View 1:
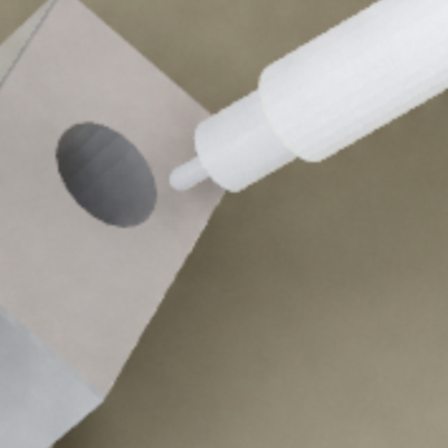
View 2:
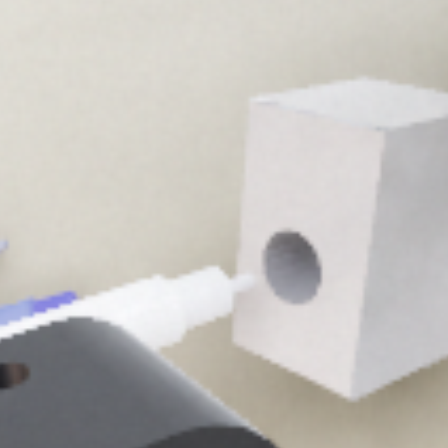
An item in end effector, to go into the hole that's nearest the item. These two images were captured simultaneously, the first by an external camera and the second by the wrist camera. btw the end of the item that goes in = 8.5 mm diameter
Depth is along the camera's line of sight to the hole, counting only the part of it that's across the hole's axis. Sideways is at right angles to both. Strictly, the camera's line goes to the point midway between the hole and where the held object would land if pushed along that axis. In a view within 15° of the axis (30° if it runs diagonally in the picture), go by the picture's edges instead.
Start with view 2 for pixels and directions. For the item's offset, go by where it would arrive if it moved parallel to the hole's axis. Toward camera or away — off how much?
7 mm away from the camera.
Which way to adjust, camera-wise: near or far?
Near.
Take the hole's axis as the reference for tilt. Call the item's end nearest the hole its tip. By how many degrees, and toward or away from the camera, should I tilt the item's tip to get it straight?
14 degrees, away from the camera.
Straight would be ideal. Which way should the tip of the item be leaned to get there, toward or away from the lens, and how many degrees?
Away from the lens, 14°
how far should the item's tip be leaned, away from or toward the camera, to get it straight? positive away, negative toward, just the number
+14°
